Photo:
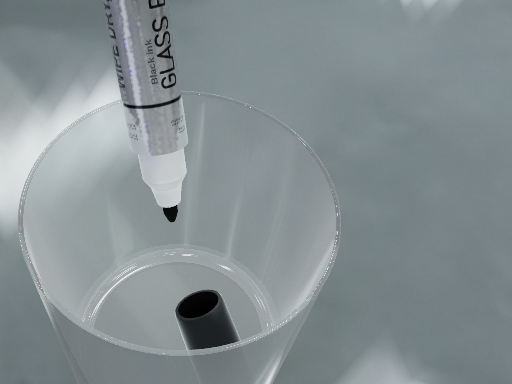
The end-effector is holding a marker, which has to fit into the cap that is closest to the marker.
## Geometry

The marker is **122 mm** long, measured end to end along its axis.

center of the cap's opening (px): (198, 304)
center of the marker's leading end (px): (172, 221)
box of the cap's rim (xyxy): [178, 291, 218, 318]
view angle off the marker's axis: 62.1°
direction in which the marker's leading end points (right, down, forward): [0.08, 0.89, 0.44]
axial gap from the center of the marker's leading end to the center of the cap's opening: 31.5 mm
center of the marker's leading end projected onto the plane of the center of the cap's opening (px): (204, 307)
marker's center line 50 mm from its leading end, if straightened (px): (109, 56)
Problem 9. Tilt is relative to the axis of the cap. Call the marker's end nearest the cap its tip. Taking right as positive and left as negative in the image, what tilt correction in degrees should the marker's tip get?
10.0°
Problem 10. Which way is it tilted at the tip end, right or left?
left
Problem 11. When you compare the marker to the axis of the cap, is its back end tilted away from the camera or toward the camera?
toward
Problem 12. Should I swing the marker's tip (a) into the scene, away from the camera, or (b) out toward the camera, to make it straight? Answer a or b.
b
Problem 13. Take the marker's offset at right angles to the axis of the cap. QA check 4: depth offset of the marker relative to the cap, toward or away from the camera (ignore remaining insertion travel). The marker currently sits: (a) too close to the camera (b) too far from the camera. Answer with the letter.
a
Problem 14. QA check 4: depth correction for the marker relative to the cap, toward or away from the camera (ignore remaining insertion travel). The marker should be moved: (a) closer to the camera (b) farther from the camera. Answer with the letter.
b
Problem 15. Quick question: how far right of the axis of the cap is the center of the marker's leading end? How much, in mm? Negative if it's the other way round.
1.7
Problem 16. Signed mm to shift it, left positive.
1.7 mm
